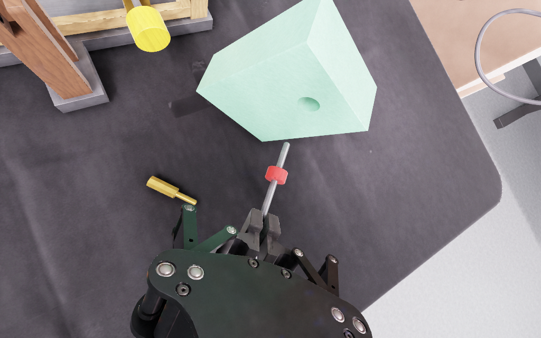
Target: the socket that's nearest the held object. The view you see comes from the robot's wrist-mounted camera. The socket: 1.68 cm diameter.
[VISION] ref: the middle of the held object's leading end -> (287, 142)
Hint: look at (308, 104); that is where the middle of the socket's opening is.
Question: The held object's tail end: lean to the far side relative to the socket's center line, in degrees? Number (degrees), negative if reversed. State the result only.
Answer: +1

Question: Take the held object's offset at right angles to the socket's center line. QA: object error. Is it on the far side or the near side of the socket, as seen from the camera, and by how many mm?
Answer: Far side, 4.6 mm

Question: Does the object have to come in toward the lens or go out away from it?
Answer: in

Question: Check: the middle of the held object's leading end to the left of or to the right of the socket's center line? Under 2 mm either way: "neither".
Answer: left

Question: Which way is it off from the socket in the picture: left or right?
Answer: Left

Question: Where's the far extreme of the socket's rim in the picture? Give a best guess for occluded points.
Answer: (306, 110)

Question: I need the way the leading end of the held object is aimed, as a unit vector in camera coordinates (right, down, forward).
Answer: [0.32, -0.91, 0.28]

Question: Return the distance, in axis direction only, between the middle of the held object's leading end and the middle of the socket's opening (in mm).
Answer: 31.8 mm

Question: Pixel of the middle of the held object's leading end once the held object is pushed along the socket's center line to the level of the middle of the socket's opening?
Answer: (299, 105)

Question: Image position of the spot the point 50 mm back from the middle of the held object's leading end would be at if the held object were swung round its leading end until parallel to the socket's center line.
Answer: (265, 210)
